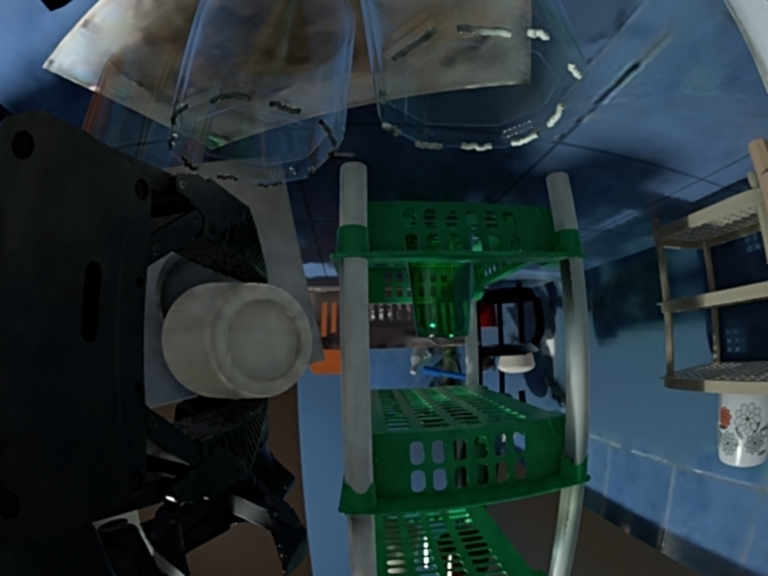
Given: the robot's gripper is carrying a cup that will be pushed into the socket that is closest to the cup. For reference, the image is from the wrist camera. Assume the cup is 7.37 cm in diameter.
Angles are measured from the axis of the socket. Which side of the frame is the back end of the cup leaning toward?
Right

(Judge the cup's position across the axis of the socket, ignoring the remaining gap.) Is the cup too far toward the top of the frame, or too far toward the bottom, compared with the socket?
Too far toward the bottom

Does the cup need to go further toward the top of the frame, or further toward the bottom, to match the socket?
Further toward the top

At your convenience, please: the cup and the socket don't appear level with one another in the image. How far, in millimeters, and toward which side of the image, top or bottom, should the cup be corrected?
Toward the top, 31.2 mm

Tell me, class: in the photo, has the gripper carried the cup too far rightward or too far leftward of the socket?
It has carried it too far rightward.
